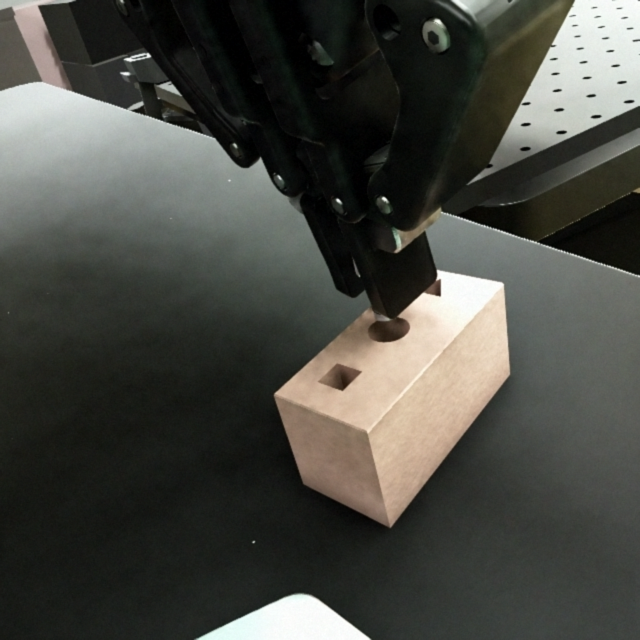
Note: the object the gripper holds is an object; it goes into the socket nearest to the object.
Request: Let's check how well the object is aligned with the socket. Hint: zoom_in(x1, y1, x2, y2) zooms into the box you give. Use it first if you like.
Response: zoom_in(350, 260, 450, 360)
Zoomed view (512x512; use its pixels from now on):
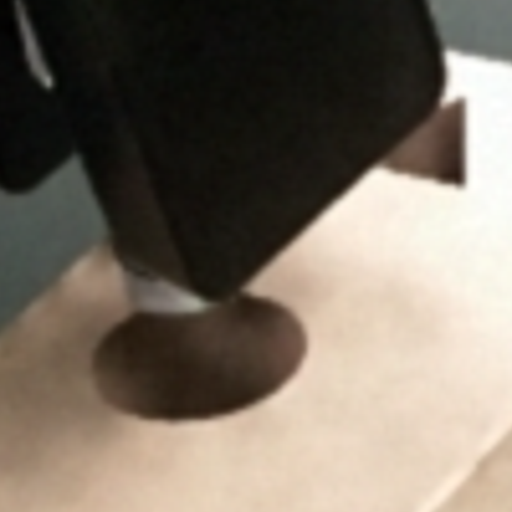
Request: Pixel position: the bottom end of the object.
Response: [184, 274]
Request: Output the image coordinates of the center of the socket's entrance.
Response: [197, 355]
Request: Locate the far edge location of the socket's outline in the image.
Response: [186, 295]
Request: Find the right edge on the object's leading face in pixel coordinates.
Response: [247, 261]
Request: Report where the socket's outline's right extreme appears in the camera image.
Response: [307, 334]
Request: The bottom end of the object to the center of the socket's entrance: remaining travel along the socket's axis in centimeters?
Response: 0.2 cm
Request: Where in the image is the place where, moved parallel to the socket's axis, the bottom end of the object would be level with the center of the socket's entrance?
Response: [188, 296]
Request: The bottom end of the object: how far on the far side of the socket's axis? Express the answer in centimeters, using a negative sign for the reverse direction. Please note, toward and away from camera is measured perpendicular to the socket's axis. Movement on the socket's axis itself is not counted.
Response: 0.6
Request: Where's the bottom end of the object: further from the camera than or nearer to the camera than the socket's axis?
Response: further
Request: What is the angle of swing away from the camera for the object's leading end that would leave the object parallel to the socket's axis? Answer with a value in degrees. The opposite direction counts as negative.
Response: -3
